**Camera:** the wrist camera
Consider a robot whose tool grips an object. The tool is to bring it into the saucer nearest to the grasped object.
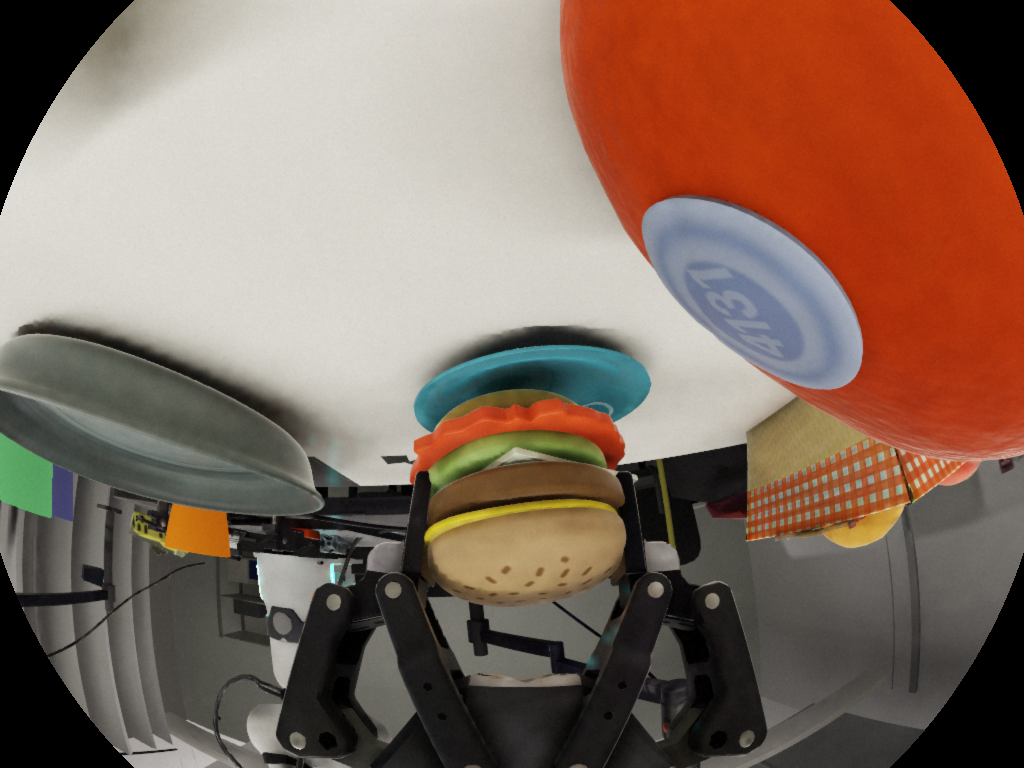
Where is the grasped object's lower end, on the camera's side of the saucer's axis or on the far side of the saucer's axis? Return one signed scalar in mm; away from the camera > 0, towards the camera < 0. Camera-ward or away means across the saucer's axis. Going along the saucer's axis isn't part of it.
-3.7
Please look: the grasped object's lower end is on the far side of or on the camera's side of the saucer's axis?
camera's side
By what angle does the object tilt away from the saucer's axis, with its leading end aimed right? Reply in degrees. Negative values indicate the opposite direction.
-1.7
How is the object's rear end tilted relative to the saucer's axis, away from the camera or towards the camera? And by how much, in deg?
towards, 14.6°
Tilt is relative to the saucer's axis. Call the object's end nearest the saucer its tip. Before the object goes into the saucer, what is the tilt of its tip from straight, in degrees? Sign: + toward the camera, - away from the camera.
-14.6°
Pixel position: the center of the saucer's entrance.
[536, 410]
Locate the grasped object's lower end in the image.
[511, 433]
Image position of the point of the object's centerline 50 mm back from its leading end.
[527, 557]
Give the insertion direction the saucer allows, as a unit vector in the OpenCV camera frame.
[-0.10, -0.89, 0.44]
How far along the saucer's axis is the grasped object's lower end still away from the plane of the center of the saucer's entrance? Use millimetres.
10.2 mm
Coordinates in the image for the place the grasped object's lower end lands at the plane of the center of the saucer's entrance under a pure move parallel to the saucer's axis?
[508, 410]
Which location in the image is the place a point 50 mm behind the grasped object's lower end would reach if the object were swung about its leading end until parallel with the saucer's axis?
[524, 561]
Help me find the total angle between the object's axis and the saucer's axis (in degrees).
14.7°
